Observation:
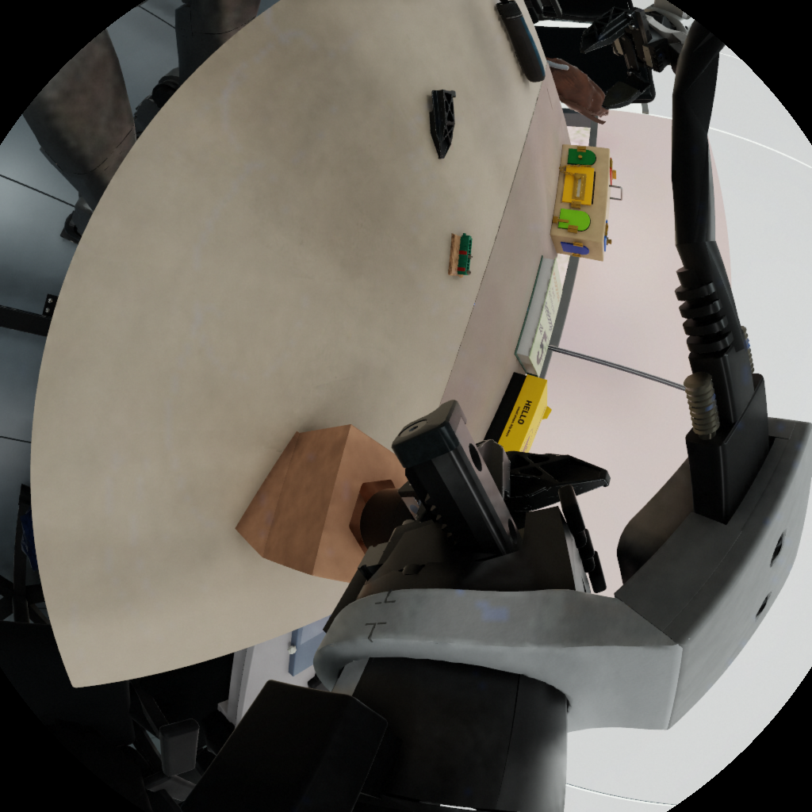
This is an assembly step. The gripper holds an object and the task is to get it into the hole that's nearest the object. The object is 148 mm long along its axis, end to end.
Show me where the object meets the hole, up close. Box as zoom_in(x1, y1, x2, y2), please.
zoom_in(220, 280, 670, 730)
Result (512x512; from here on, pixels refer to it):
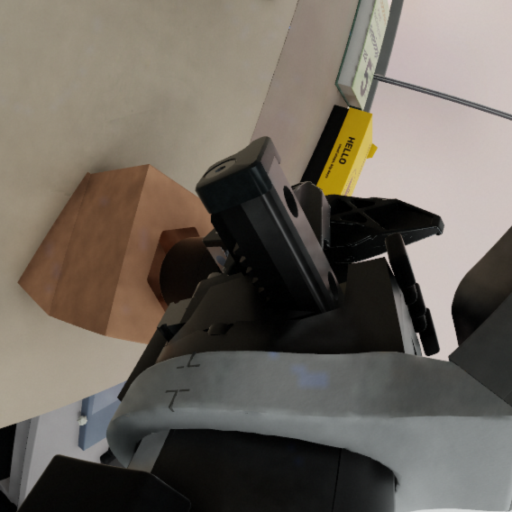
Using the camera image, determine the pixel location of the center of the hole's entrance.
[182, 271]
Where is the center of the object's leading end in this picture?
[192, 278]
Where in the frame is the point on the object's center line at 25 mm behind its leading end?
[220, 279]
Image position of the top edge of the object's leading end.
[195, 238]
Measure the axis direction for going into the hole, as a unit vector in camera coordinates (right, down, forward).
[-0.81, 0.15, 0.57]
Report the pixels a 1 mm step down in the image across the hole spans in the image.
1.6
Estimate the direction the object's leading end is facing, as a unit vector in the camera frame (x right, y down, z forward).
[-0.65, 0.23, 0.72]
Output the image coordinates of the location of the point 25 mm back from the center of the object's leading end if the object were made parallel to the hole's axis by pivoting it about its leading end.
[227, 280]
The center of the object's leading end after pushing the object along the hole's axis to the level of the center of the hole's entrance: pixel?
[181, 277]
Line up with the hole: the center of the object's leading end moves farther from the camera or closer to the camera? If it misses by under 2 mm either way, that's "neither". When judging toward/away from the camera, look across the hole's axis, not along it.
neither
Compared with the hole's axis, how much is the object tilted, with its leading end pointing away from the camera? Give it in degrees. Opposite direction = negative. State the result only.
13.4
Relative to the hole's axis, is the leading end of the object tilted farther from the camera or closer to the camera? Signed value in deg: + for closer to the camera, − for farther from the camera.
-13.4
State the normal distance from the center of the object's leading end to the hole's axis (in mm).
3.6
